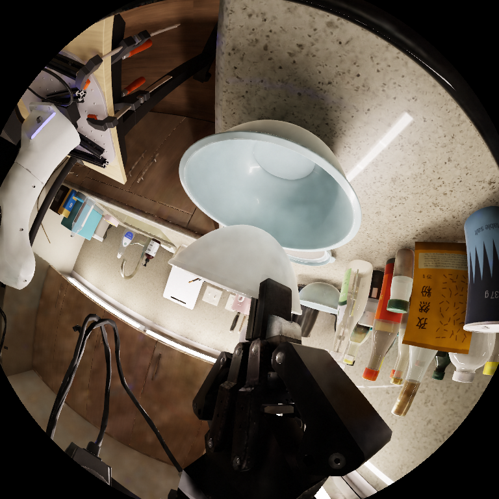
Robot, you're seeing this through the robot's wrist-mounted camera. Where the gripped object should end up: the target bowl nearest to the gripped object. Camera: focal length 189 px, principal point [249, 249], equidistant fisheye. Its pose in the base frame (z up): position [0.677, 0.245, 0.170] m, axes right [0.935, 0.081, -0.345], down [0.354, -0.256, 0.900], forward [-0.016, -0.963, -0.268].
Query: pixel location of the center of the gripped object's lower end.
[256, 233]
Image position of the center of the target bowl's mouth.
[264, 209]
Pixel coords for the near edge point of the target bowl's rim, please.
[287, 148]
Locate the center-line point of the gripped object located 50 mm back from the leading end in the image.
[237, 280]
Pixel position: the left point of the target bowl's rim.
[187, 183]
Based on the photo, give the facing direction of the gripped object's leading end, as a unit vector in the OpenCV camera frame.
[0.35, -0.90, 0.26]
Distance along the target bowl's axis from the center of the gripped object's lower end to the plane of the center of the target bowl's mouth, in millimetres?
22 mm
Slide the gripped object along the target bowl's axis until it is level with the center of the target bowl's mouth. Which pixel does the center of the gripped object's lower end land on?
[263, 214]
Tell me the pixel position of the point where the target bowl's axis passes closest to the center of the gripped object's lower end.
[256, 229]
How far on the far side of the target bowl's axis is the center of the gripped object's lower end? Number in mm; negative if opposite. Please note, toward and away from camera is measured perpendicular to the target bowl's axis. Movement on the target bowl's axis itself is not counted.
10
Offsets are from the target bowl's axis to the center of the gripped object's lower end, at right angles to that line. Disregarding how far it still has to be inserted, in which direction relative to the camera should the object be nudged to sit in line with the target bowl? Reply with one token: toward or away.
toward
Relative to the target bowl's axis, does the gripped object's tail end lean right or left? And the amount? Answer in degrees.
0 degrees
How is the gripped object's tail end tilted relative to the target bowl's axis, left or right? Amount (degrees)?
0 degrees
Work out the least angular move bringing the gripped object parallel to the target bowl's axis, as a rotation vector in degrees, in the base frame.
[-1, 0, 0]
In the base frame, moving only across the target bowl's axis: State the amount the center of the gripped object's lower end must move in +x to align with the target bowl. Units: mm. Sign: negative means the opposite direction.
0
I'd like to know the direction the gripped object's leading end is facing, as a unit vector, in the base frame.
[0.01, 0.01, -1.00]
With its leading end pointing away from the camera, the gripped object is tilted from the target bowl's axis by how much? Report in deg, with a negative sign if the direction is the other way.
-1
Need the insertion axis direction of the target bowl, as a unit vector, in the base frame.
[0.00, 0.00, -1.00]
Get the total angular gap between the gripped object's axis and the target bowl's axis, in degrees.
1 degree
